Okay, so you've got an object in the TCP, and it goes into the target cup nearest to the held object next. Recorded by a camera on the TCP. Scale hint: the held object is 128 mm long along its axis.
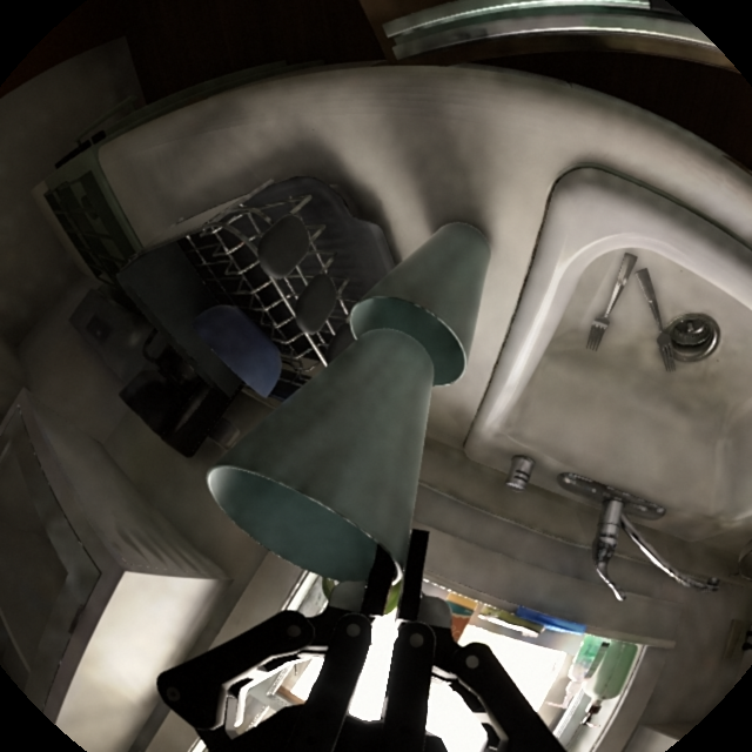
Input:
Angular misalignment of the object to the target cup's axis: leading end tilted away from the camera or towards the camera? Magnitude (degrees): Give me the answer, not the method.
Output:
away, 22°
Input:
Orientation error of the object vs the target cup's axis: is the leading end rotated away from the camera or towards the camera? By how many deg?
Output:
away, 22°
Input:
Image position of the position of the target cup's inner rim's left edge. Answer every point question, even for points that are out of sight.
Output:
[352, 314]
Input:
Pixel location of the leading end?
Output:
[391, 365]
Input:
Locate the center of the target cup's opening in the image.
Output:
[405, 345]
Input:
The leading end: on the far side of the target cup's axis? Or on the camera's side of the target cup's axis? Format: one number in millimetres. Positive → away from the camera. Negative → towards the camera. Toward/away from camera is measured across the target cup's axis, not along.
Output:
0
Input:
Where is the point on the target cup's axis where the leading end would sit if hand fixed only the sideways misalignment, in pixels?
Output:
[393, 366]
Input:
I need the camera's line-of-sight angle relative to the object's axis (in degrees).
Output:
38°
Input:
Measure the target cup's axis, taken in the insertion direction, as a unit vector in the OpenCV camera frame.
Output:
[0.47, -0.76, 0.46]
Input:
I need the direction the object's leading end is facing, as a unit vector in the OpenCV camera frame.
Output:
[0.34, -0.56, 0.75]
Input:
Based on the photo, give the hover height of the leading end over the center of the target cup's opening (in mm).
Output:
19 mm
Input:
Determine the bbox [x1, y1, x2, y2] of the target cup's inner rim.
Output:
[351, 297, 464, 385]
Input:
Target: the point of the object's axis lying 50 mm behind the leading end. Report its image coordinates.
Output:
[363, 415]
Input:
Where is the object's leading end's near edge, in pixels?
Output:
[409, 333]
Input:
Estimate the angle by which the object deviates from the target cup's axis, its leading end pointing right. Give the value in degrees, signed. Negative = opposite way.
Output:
-1
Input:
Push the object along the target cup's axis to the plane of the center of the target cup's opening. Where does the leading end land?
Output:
[404, 344]
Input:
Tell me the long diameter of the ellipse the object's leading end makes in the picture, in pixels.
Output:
83 px
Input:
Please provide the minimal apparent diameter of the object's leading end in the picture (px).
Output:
66 px
